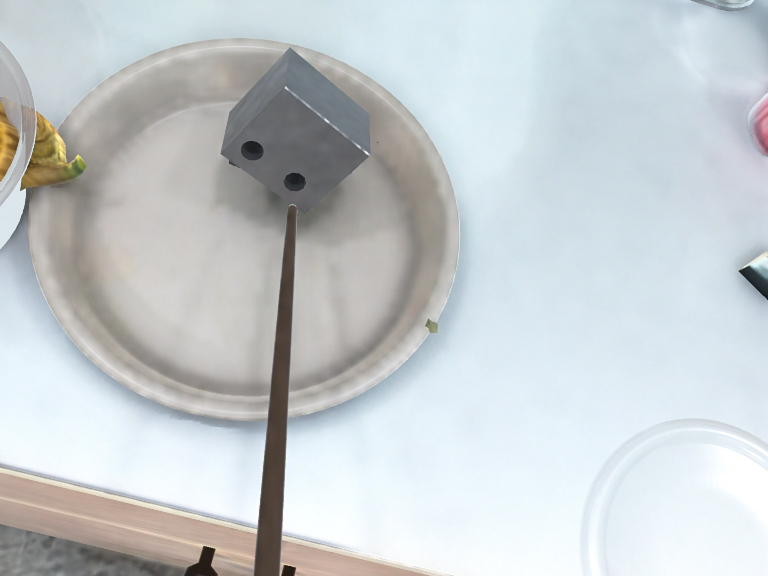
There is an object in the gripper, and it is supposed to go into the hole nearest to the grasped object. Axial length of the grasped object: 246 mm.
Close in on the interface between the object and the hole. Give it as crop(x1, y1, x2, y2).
crop(230, 120, 370, 260)
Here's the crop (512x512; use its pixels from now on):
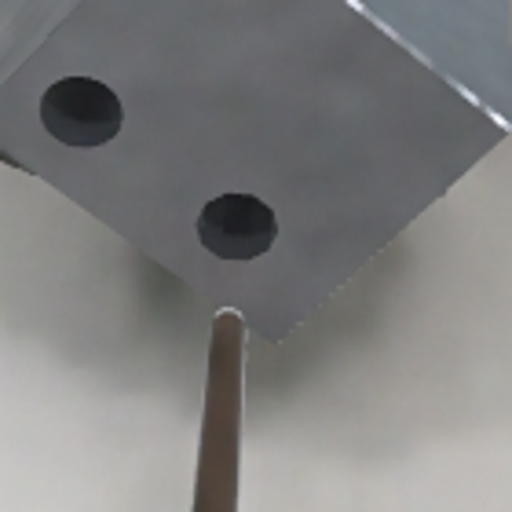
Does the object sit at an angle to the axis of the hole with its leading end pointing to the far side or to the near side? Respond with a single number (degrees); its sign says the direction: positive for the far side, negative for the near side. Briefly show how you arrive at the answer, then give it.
Leading end at (228, 318)
30 mm back along its center line: (216, 499)
If it were straight, that would be at (214, 487)
The difference has a component of 12.0 px to the far side
At about 7.36 px/mm, that's 12.0 / 7.36 = 1.6 mm
Its tail end leans asin(1.6 / 30) = 3° that way, so its leading end points to the near side
Answer: -3
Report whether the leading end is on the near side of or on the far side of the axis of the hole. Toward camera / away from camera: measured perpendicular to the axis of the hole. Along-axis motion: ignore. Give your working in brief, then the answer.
Leading end at (228, 318), hole at (237, 227)
Gap along the axis ≈ 20.7 mm
Pushed straight in, it lands at (237, 214)
Its miss has a component of 13.1 px to the near side
Scale that way ≈ 7.07 px/mm
Offset = 13.1 / 7.07 = 1.9 mm
Answer: Near side
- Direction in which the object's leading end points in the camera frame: [-0.04, -0.71, 0.71]
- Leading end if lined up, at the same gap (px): (228, 331)
